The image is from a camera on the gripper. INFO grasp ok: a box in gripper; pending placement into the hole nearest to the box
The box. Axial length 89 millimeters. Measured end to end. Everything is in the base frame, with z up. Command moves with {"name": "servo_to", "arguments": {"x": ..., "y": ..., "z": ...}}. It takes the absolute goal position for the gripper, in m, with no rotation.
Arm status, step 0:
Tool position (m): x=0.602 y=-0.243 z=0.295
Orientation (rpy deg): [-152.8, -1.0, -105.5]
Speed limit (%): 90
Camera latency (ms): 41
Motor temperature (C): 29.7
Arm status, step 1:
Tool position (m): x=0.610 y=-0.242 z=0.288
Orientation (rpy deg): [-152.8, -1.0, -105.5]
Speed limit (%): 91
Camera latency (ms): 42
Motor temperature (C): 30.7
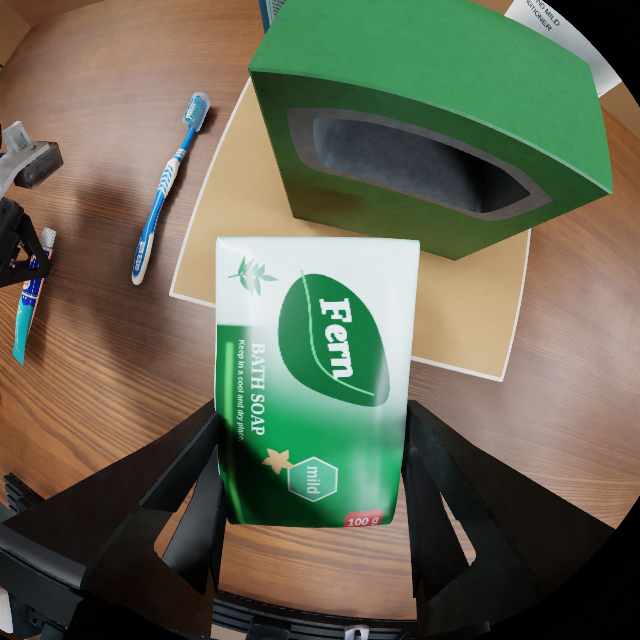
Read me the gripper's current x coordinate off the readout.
0.610
